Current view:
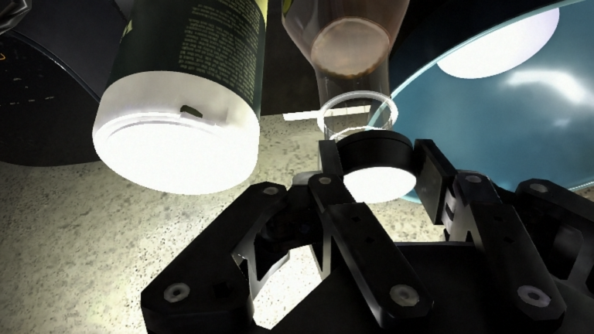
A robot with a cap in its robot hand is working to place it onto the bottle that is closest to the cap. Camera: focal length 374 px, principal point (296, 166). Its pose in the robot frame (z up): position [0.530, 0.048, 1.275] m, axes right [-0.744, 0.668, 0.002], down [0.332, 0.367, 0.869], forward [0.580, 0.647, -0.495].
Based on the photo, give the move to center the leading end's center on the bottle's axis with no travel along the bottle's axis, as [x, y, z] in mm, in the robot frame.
[3.1, -3.8, 0.0]

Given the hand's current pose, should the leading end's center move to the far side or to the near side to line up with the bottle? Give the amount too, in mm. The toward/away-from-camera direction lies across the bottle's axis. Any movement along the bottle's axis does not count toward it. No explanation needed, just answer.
2 mm to the near side

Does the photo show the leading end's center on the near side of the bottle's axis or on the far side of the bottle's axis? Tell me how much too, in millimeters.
2 mm to the far side

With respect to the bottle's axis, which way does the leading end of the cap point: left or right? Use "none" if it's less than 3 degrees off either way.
none

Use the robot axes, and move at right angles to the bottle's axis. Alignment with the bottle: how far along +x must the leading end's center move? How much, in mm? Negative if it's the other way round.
3

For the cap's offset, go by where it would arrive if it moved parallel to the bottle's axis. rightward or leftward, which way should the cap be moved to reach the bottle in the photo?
leftward

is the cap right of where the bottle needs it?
yes

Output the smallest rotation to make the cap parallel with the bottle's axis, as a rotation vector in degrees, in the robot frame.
[-1, 1, 0]

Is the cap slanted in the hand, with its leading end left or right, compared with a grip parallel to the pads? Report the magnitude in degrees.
0 degrees
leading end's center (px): (370, 152)
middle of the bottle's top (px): (359, 146)
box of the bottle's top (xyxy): [325, 126, 394, 164]
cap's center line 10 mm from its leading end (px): (372, 171)
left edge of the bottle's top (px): (324, 150)
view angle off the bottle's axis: 58 degrees
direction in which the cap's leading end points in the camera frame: [-0.01, -0.86, 0.51]
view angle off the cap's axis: 58 degrees
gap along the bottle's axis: 3 mm
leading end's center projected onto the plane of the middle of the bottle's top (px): (369, 147)
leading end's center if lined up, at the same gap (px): (360, 151)
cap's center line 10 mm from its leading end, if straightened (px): (372, 171)
